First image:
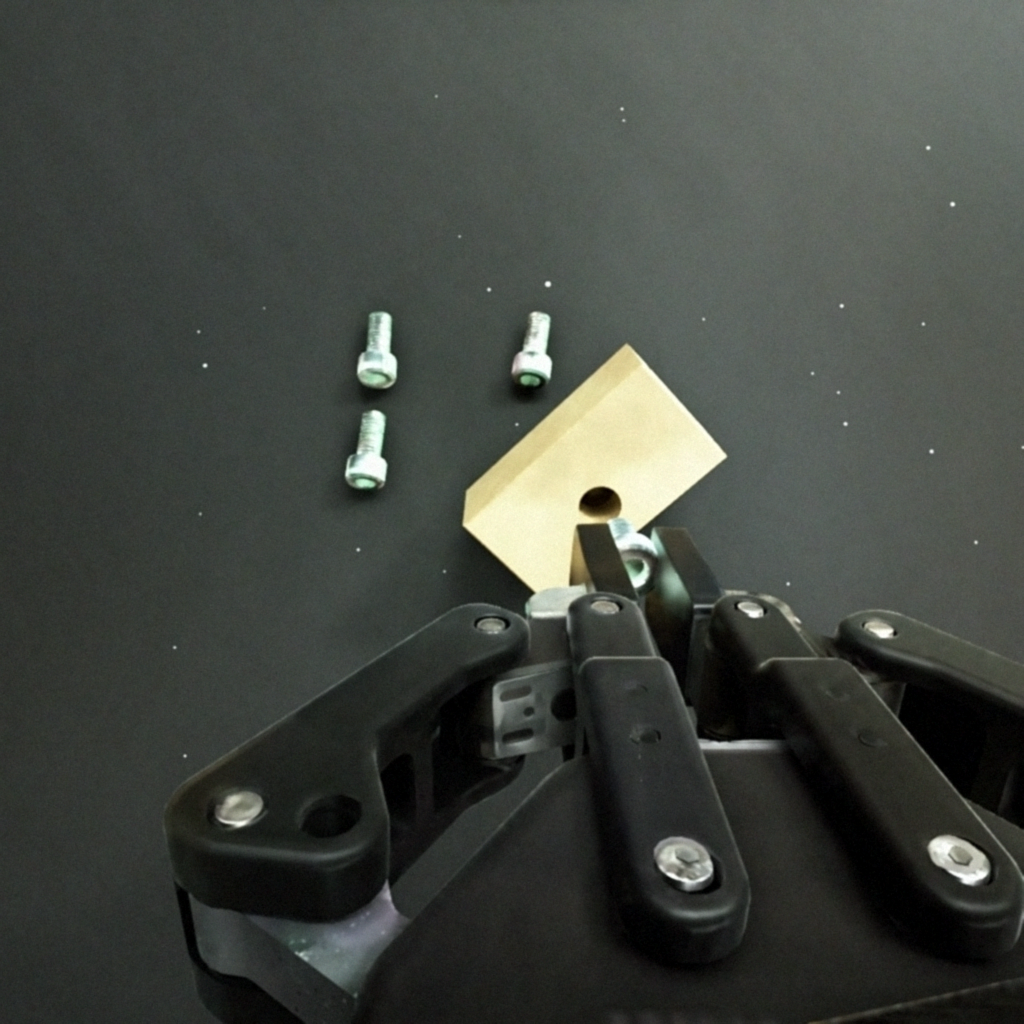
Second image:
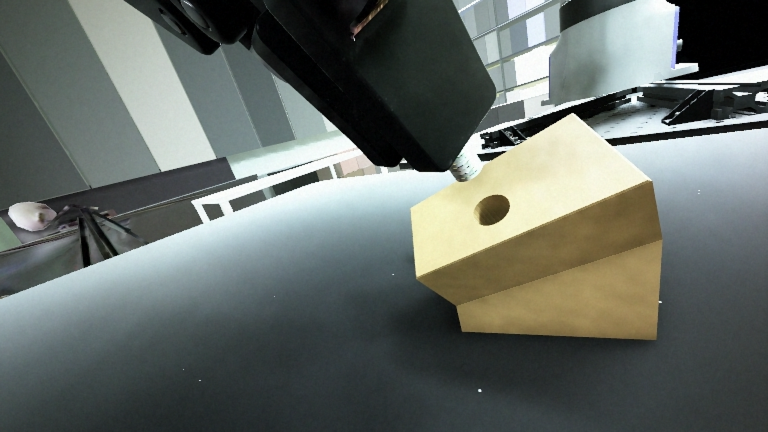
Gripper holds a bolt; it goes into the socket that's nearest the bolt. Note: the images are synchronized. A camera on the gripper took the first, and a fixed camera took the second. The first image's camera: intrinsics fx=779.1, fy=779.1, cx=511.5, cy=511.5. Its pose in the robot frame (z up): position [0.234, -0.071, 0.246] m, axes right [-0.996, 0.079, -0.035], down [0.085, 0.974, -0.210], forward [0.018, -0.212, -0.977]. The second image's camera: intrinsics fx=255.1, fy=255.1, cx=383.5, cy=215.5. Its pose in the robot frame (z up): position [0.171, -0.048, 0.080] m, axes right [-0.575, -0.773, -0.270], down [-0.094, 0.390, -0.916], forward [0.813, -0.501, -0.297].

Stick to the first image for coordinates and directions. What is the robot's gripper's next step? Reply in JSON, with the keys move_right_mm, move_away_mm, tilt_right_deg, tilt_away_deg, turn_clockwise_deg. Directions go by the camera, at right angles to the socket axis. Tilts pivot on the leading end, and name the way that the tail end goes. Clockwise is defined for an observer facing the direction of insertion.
{"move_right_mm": -2.2, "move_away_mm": -0.1, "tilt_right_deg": 0, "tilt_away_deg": 4, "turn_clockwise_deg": 0}
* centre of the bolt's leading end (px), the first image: (618, 532)
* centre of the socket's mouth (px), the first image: (600, 506)
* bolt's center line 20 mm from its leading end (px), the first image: (630, 565)
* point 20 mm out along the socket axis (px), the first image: (610, 538)
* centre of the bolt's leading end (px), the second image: (468, 170)
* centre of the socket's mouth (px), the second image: (490, 209)
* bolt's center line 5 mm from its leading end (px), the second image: (458, 157)
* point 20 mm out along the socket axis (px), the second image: (456, 168)
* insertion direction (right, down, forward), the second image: [0.66, 0.53, 0.53]
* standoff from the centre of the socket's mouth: 18.0 mm
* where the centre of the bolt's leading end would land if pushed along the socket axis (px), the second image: (498, 208)
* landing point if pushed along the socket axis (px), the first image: (608, 504)
